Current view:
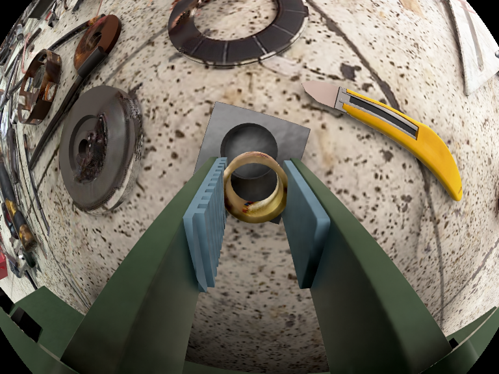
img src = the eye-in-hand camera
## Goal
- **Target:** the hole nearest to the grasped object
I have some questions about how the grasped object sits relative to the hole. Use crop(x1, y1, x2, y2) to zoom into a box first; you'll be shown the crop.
crop(150, 100, 310, 260)
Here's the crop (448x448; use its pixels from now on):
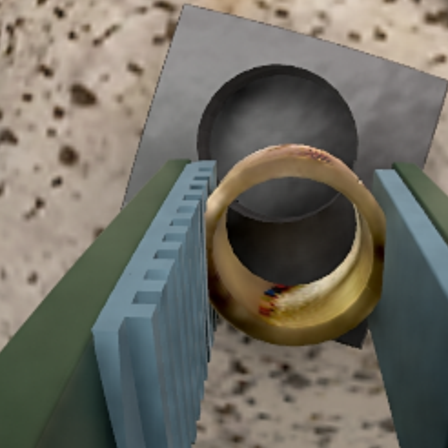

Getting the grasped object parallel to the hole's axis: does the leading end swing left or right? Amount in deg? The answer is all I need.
right, 5°

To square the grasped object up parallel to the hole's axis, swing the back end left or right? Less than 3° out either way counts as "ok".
left

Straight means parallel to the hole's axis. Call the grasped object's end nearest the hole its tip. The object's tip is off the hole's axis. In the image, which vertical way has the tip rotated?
Up

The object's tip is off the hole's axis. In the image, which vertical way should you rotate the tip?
Down

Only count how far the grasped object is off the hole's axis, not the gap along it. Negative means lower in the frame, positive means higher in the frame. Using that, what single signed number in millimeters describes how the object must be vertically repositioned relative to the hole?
+13.3 mm

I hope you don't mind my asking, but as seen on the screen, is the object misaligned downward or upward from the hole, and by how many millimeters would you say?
Downward, 13.3 mm
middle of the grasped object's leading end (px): (291, 225)
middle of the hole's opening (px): (276, 143)
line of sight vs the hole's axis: 6°
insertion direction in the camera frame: [0.09, -0.13, 0.99]
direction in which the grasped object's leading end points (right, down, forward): [0.01, -0.26, 0.97]

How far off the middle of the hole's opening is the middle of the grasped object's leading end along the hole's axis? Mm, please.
Hard to tell when looking along the axis: about 2 to 13 mm. A side view would help.
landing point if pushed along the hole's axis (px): (293, 221)
